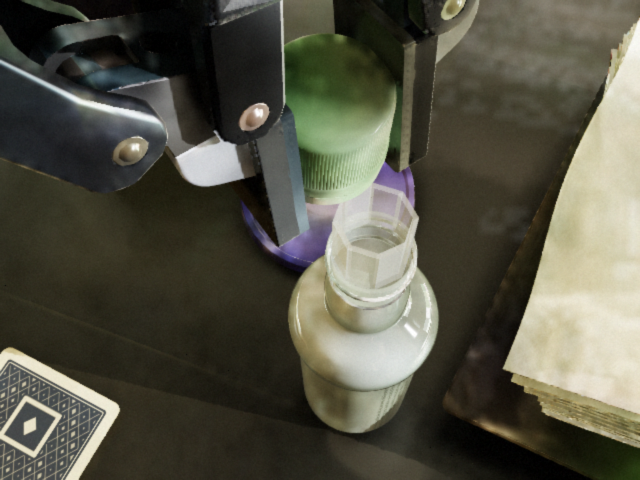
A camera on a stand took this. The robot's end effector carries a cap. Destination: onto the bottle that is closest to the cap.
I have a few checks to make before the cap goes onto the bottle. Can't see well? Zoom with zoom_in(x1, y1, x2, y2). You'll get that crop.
zoom_in(180, 0, 500, 320)
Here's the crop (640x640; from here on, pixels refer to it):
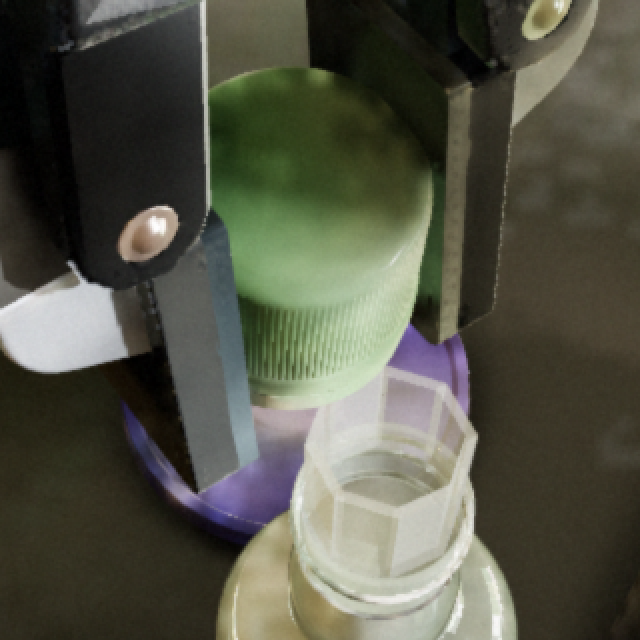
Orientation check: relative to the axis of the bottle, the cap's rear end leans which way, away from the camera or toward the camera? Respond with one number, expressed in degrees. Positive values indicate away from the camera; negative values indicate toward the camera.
-4
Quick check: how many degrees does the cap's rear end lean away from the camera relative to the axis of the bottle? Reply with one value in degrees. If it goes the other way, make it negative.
-4
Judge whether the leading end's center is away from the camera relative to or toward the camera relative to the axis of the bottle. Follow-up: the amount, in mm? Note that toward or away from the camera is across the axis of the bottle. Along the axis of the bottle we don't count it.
1.3 mm away
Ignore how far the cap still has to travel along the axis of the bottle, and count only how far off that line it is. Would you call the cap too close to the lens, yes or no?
No
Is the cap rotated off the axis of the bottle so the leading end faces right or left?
Left
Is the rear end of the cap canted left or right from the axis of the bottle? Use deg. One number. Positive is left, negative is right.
-2
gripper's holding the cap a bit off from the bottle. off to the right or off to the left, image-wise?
to the left
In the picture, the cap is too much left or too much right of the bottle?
Too much left
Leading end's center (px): (286, 301)
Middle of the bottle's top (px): (391, 440)
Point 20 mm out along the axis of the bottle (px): (402, 354)
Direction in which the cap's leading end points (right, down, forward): [-0.02, 0.37, 0.93]
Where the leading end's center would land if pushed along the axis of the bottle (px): (287, 424)
